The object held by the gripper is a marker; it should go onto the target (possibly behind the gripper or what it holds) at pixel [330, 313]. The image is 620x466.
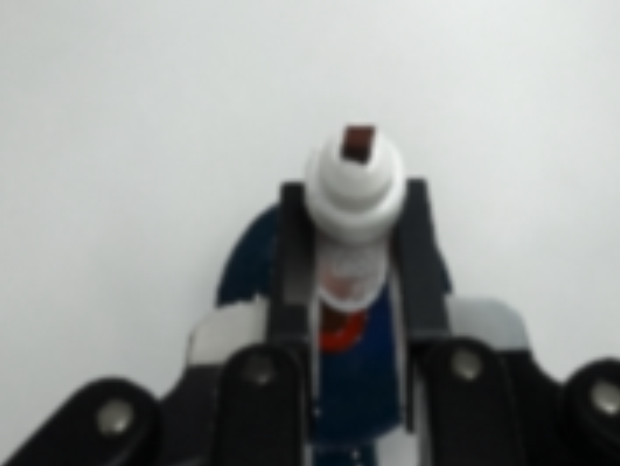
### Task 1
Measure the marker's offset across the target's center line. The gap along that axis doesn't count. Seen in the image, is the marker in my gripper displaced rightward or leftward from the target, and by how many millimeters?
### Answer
Rightward, 5 mm

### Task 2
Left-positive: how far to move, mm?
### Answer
5 mm

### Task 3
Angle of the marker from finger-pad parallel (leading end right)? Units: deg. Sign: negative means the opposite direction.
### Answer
0

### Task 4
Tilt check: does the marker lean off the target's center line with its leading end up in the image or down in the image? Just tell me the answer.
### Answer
Down

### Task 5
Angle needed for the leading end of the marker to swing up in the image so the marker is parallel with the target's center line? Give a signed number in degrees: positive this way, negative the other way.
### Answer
8

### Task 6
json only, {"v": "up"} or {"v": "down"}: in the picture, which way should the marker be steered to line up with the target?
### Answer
{"v": "down"}

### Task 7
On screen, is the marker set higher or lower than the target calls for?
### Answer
higher
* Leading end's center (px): (349, 273)
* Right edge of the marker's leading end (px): (384, 274)
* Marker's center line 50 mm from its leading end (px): (352, 231)
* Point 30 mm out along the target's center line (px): (328, 314)
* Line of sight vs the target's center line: 1°

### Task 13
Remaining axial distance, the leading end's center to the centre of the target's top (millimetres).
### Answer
Unclear when looking along the axis: probably 0 to 21 mm. A look from the side would settle it.
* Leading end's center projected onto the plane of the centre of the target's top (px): (349, 274)
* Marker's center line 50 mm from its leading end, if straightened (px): (350, 265)
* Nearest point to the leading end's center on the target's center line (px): (330, 313)
